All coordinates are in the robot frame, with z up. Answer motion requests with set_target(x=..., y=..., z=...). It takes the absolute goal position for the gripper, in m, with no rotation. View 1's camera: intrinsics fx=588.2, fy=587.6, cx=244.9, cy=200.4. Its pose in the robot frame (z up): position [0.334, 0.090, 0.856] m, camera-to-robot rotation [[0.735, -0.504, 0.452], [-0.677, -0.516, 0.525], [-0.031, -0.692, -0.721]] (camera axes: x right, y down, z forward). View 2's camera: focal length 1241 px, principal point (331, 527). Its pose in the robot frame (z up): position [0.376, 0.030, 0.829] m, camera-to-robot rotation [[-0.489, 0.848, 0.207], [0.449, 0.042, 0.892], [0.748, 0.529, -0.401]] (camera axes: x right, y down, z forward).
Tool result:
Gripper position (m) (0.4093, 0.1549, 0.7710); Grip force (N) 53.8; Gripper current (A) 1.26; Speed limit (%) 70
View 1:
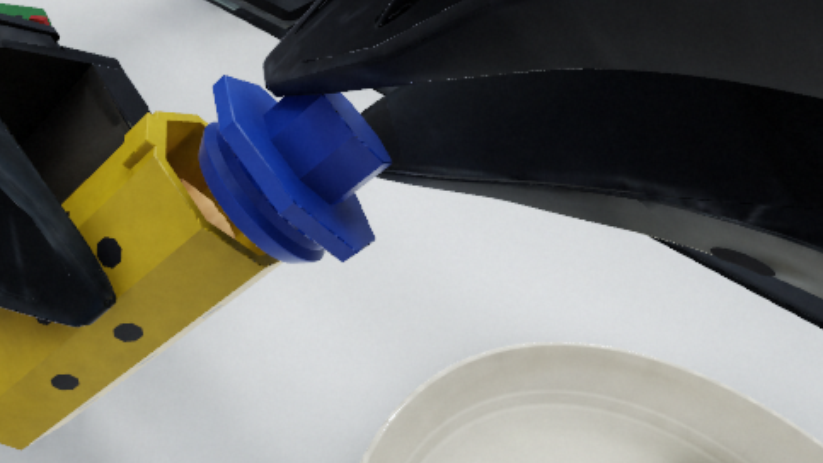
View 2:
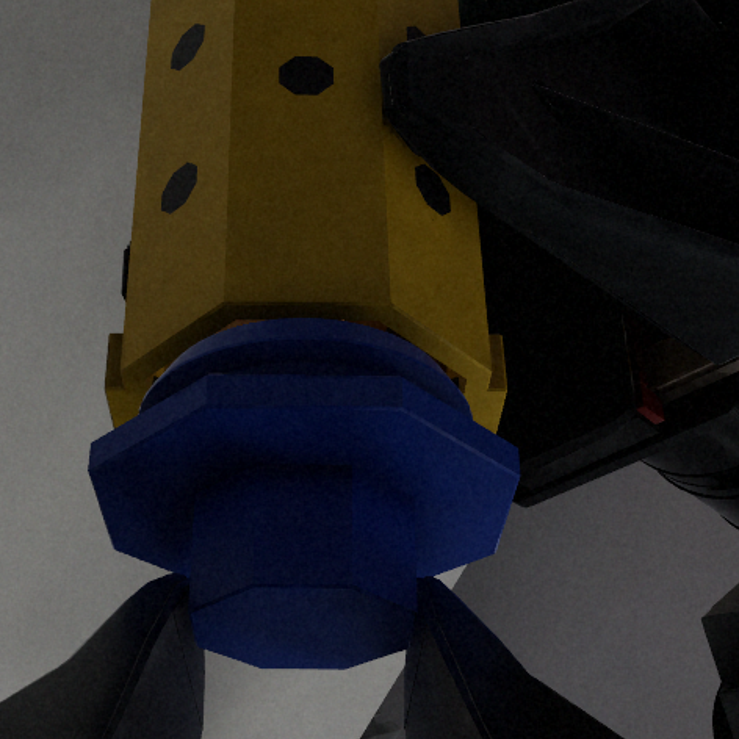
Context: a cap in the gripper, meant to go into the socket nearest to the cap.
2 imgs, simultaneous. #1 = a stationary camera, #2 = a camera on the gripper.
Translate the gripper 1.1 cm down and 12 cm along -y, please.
set_target(x=0.4093, y=0.0349, z=0.7600)
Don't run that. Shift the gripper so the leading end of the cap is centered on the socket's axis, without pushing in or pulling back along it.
set_target(x=0.4170, y=0.1651, z=0.7695)
